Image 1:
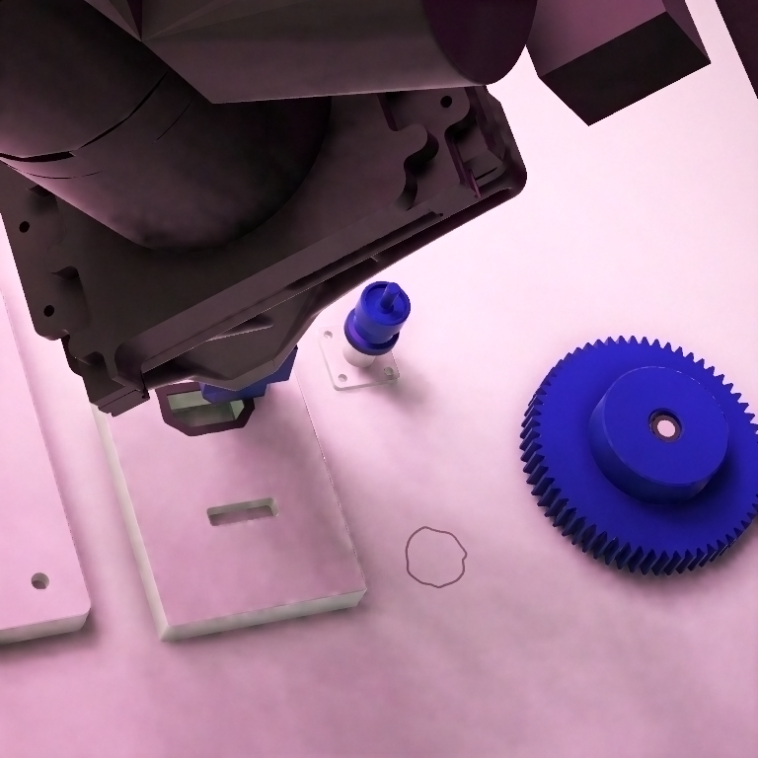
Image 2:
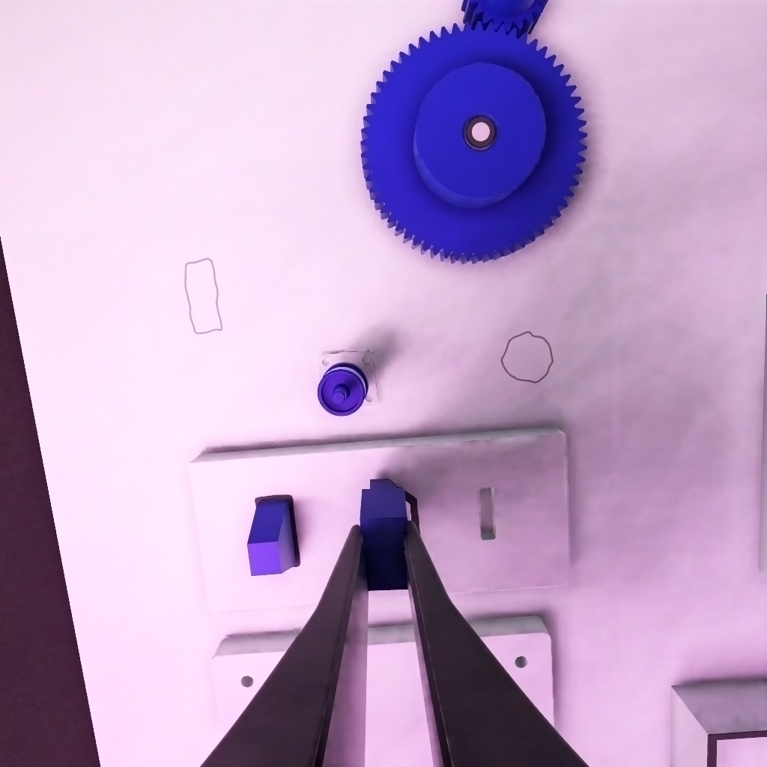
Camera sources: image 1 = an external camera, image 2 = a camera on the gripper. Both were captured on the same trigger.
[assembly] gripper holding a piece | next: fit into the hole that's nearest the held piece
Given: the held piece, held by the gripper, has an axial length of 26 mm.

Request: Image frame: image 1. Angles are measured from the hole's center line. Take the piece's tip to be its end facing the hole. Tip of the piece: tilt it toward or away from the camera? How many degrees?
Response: Toward, 4°

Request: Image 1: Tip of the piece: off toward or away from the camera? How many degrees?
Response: Away, 4°

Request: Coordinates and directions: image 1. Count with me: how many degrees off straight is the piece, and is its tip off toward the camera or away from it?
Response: 4 degrees, away from the camera.

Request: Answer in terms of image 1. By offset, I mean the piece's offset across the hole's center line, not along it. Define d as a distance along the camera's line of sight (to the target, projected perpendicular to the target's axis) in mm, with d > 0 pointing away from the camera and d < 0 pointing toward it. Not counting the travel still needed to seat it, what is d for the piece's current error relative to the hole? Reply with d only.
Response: 7.0

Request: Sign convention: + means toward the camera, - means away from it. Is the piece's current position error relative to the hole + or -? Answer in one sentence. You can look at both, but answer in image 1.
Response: The error is -.

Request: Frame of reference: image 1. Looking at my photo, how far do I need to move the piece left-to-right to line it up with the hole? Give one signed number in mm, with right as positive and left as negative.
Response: -3.8 mm

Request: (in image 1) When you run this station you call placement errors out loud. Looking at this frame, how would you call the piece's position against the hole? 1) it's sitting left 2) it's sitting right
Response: 2

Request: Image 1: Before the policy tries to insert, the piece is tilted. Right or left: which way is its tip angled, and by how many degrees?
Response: Right, 5 degrees

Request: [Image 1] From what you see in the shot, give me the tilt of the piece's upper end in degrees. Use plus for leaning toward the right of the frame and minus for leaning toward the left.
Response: -5°
